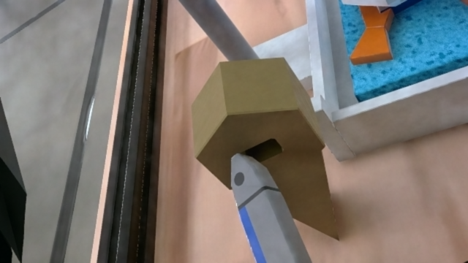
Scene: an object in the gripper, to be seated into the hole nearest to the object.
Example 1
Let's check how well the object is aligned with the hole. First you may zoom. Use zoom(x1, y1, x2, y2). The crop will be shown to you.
zoom(120, 70, 300, 250)
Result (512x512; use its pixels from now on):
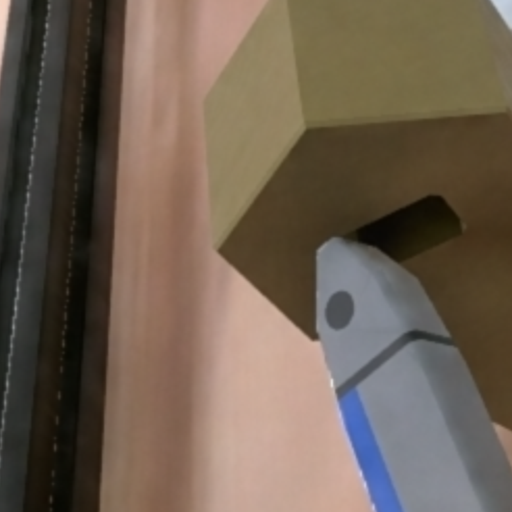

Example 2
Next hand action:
Swing the object's tail end 11 degrees to the left and 8 degrees toward the viewer, pivoting on its leading end. Roll it 18 degrees clockwise, as seen from its tail end. Move the object 6.1 mm to the right and 3.1 mm away from the viewer. Then push it straight in.

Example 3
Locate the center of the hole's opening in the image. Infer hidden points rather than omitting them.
(401, 235)

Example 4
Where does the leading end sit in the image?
(344, 247)

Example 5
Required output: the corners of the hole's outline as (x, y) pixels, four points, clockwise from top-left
(331, 240), (437, 191), (470, 230), (367, 277)

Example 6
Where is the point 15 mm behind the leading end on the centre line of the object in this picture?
(393, 368)

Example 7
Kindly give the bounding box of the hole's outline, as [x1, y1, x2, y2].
[331, 191, 470, 277]

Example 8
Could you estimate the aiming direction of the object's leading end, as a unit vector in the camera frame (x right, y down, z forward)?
[-0.31, -0.76, 0.57]

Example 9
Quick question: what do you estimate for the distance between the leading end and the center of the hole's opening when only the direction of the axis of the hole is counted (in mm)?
3.0

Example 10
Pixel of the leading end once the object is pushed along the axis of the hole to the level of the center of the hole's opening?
(341, 226)
